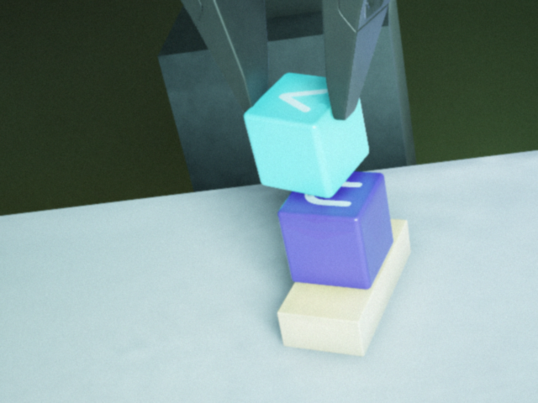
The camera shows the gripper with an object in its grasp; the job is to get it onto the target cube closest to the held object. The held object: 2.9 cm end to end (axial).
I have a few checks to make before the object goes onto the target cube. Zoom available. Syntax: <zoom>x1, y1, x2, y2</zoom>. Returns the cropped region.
<zoom>180, 60, 410, 290</zoom>
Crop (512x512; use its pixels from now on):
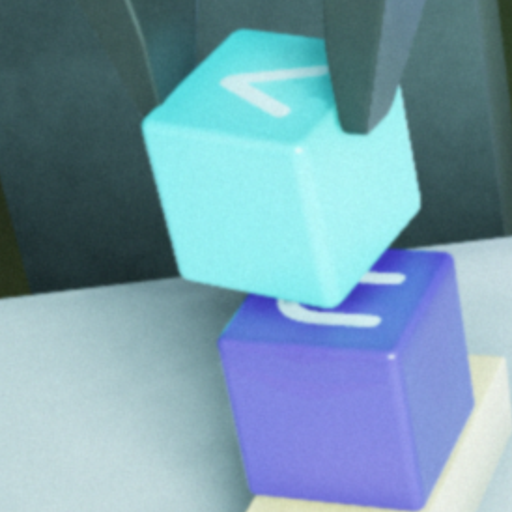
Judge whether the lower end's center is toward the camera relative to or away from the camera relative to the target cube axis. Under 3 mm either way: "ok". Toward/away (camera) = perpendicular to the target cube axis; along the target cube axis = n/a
Away
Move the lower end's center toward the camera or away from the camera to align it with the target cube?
Toward
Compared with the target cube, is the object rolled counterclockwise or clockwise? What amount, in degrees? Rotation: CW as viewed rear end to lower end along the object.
Clockwise, 10.7°
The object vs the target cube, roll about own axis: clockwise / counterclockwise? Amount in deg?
Clockwise, 10.7°
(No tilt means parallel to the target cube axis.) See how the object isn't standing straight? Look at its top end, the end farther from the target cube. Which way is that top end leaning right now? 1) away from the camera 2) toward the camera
2
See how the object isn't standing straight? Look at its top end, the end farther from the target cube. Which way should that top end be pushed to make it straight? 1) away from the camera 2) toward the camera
1
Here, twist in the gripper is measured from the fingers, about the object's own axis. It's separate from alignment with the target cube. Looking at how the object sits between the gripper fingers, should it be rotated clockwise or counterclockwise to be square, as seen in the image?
Counterclockwise
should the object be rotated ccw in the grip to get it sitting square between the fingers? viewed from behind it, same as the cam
yes
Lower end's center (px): (301, 243)
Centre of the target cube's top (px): (335, 294)
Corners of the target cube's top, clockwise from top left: (280, 239), (456, 248), (397, 355), (211, 341)
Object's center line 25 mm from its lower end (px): (271, 108)
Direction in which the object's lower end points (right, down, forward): [0.21, 0.79, 0.58]
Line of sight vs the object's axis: 56.1°
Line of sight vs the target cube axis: 58.7°
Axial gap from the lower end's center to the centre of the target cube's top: 1.9 mm
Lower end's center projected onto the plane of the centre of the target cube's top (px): (303, 254)
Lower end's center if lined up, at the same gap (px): (333, 284)
